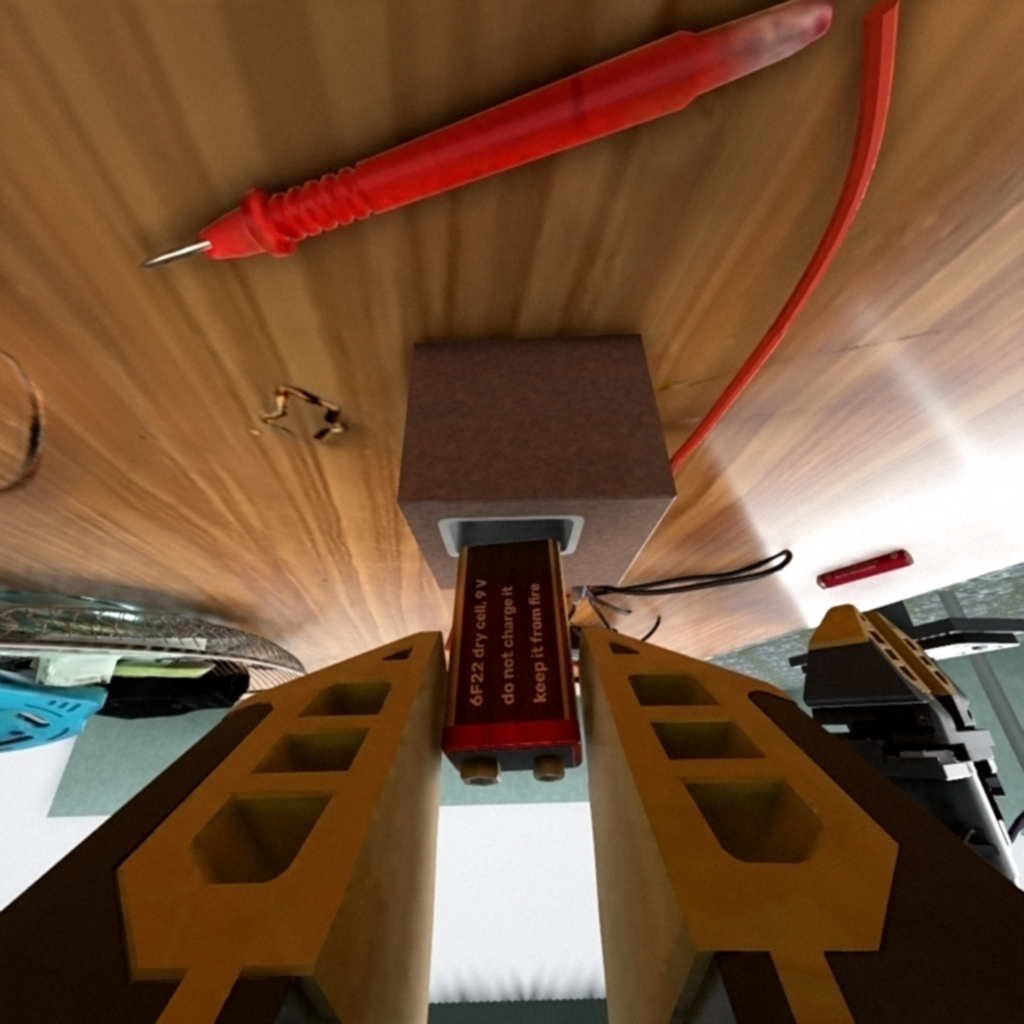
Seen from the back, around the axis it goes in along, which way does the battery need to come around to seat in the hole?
Clockwise
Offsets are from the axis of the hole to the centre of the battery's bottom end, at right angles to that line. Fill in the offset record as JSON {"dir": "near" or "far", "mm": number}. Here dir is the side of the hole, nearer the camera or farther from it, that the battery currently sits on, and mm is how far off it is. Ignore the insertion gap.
{"dir": "far", "mm": 6.1}
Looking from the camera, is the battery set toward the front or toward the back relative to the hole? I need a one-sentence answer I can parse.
It is set toward the back.
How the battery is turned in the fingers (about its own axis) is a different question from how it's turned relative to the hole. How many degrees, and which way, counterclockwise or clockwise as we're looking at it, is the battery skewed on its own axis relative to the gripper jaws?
7 degrees counterclockwise
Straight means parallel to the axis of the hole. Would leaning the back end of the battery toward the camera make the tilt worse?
Yes
